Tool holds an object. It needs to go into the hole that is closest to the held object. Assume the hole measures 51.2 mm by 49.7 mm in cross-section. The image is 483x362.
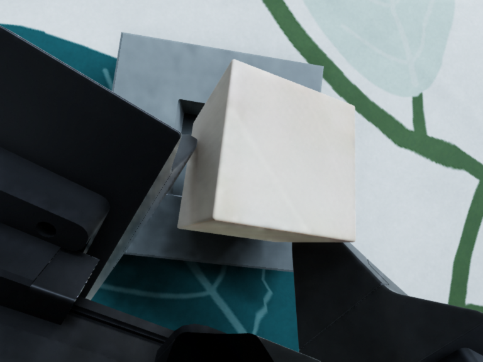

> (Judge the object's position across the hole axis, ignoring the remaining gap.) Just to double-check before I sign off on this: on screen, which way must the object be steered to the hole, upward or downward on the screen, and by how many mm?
Upward, 16.4 mm

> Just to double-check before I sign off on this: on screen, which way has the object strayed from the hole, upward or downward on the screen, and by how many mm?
Downward, 16.4 mm

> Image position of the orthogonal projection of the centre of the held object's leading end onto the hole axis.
[219, 149]

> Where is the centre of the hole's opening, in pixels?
[219, 153]

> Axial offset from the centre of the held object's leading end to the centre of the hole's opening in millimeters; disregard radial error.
Hard to tell from nearly end-on: roughly 0 to 15 mm. A look from the side would help.

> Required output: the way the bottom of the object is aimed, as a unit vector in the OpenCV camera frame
[-0.39, 0.19, 0.90]

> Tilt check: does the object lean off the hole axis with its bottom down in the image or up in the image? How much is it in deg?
8° down

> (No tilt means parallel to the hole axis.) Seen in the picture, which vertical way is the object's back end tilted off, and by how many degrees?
Up, 8°

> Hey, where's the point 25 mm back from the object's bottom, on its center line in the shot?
[258, 172]

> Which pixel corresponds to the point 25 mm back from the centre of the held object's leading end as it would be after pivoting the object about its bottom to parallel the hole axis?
[239, 180]

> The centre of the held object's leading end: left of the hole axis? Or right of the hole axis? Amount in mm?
7.7 mm right

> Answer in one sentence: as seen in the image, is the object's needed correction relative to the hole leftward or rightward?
Its needed correction is leftward.

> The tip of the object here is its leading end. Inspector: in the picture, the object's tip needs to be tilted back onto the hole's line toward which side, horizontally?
Right

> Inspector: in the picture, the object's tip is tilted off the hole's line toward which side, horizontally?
Left

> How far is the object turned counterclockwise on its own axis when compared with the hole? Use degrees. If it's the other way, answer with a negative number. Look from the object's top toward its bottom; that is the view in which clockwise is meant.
-1

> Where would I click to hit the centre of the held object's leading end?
[235, 183]
